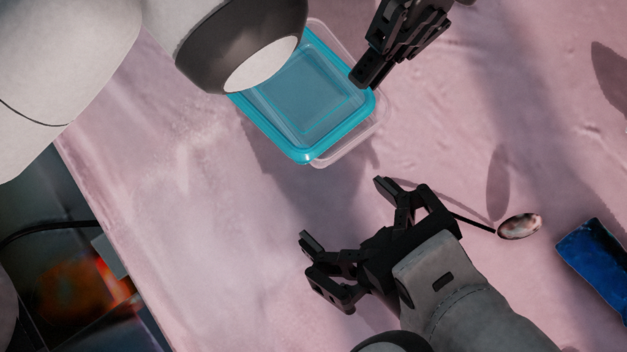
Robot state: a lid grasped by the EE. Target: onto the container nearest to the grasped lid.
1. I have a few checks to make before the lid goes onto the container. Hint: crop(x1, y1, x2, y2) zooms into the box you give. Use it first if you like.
crop(150, 0, 470, 320)
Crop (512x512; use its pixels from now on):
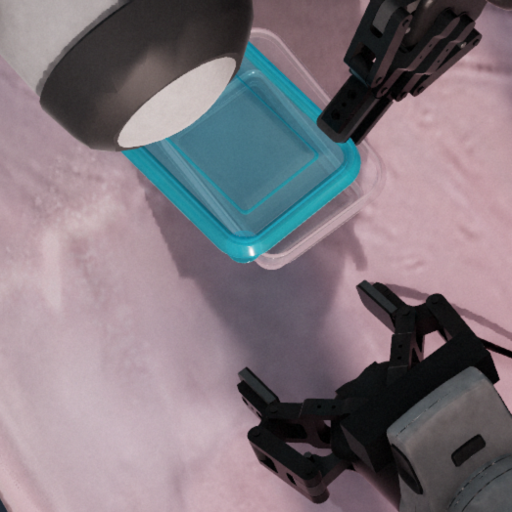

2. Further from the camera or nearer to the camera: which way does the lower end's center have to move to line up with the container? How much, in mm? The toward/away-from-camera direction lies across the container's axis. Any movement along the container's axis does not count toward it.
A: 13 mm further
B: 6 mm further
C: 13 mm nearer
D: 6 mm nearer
B

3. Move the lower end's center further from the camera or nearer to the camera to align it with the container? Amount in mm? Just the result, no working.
6 mm further

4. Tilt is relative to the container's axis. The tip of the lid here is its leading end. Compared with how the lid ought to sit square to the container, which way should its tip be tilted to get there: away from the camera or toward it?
Away from the camera

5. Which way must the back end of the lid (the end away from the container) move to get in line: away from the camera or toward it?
Toward it

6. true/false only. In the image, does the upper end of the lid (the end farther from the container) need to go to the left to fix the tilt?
false

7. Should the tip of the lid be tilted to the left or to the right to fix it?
The tip should be tilted to the left.

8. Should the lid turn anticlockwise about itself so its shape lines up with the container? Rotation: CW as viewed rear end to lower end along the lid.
no

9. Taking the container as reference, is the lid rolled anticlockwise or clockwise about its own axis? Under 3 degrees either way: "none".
anticlockwise

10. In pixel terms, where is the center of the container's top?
(265,141)

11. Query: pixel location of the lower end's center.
(229,139)

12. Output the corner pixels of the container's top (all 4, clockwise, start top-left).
(135,105), (262,15), (395,176), (268,269)

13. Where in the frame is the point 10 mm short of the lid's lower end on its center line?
(229,131)

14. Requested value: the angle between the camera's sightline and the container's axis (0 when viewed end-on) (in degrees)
20

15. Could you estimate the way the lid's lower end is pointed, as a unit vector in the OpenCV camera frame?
[-0.01, 0.45, 0.89]

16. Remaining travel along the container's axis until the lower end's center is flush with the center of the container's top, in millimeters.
16 mm

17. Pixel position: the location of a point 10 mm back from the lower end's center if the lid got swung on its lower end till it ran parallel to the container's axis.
(229,134)

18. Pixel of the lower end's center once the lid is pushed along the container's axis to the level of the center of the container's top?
(228,148)
